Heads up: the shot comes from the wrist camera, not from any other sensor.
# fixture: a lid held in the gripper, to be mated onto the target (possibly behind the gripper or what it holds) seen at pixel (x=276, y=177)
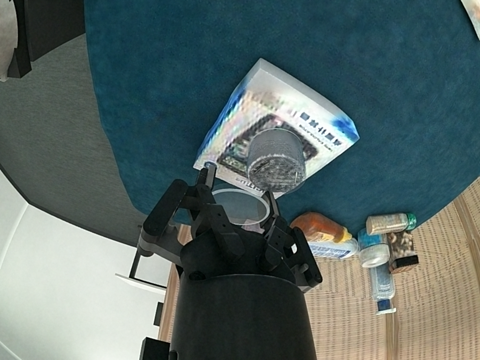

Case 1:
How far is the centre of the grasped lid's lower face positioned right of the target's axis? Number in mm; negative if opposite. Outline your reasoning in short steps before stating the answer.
Leading end at (237, 203), target at (276, 177)
Gap along the axis ≈ 23.5 mm
Pushed straight on, it lands at (240, 183)
Its miss has a component of 35.4 px left
Scale that way ≈ 1.04 px/mm
Offset = 35.4 / 1.04 = 34.0 mm
So: -34.0
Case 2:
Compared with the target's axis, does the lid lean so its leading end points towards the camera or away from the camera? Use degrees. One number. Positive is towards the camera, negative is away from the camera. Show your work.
If it were straight, the lid would be seen about 57° from end-on
It's seen about 57° from end-on
Its back end leans 57 - 57 = 0°
So: 0
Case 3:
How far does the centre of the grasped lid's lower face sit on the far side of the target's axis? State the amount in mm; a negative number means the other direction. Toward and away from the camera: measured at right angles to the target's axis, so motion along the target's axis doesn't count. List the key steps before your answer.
Leading end at (237, 203), target at (276, 177)
Gap along the axis ≈ 23.5 mm
Pushed straight on, it lands at (240, 183)
Its miss has a component of 7.7 px away from the camera
Scale that way ≈ 0.66 px/mm
Offset = 7.7 / 0.66 = 11.7 mm
So: 11.7
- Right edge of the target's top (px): (306, 180)
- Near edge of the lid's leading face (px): (236, 182)
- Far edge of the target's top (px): (273, 195)
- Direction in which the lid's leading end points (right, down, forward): [0.14, -0.76, 0.63]
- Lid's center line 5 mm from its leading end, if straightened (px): (237, 207)
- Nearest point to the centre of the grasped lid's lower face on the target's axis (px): (276, 198)
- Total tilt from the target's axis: 2°
